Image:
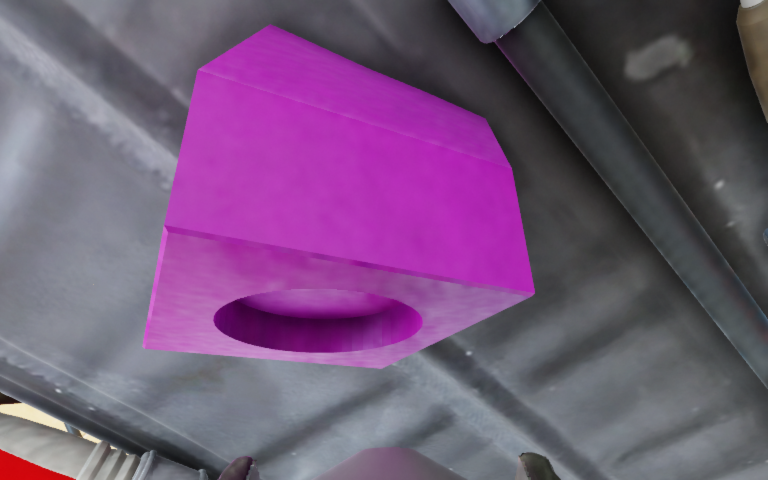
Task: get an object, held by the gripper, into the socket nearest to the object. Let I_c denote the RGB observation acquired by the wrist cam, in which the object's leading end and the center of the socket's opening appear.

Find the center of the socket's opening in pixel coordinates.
(320, 326)
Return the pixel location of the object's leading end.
(388, 451)
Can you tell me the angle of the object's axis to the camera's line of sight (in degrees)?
82°
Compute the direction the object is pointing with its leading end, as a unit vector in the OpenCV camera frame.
[-0.01, -0.85, 0.52]
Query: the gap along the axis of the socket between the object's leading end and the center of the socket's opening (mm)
24.7 mm
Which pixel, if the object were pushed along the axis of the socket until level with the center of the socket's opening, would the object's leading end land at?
(384, 328)
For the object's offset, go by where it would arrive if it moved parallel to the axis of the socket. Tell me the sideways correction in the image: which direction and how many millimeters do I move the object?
Left, 13.9 mm
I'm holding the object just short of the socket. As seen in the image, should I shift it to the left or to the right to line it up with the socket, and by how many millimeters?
To the left, 13.9 mm
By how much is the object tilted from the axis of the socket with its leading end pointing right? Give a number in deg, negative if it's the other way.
+1
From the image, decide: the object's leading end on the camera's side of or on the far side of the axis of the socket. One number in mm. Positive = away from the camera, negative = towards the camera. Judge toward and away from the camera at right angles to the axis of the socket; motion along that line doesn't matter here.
+1.6
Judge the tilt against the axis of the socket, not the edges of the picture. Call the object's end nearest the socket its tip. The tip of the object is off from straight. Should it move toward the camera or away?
toward
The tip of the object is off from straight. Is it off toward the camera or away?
away
